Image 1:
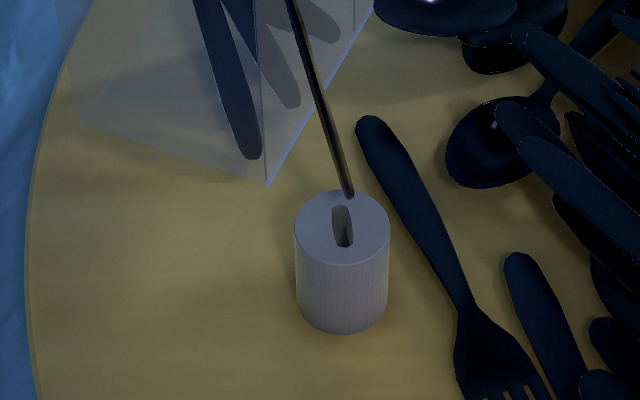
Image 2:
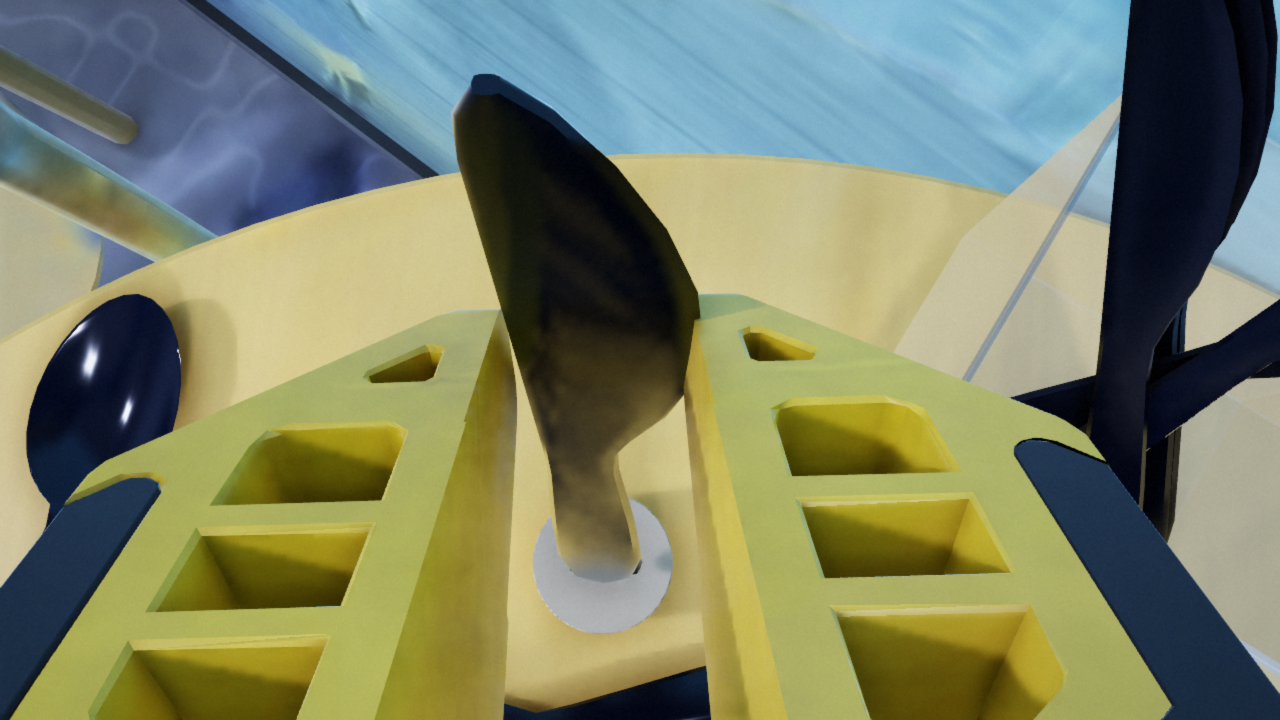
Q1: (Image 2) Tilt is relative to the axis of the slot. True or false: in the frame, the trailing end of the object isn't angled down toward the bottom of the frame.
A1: True

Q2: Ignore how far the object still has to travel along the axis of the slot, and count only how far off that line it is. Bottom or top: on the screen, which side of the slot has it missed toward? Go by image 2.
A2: bottom
